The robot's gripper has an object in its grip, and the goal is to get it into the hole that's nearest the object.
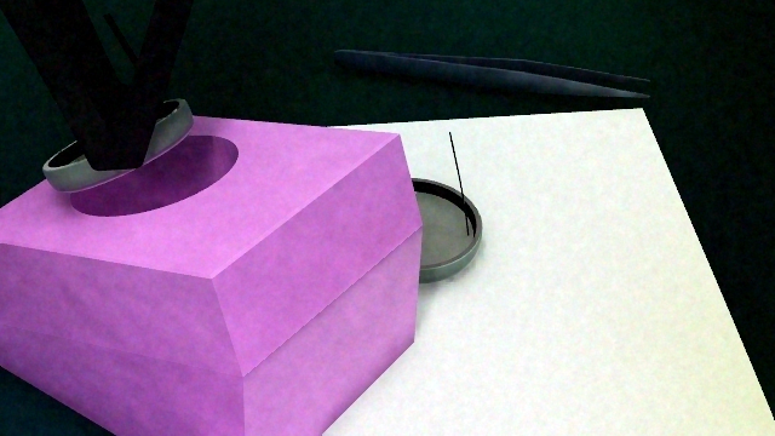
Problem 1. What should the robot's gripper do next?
Tilt the object's tail end 8° right and 11° toward the camera, pivoting on its leading end. Shift the object 7 mm right. Then slide it straight in.
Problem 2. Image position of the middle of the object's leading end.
(126, 159)
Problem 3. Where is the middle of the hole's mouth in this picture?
(154, 174)
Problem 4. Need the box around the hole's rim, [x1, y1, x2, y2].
[69, 135, 237, 216]
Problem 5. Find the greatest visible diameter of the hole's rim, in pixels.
176 px
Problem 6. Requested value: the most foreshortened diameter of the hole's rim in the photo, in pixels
65 px
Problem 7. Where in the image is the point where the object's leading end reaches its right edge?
(194, 127)
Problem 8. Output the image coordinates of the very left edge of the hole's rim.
(70, 201)
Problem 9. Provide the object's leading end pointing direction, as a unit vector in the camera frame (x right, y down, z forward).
[0.40, 0.87, 0.27]
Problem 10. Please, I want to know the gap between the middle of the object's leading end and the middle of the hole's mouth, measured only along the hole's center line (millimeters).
8 mm
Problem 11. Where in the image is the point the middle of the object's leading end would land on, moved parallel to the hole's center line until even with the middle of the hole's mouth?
(134, 182)
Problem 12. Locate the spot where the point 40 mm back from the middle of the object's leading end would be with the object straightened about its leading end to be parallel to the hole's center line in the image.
(86, 39)
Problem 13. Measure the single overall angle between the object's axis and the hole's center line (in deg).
14°
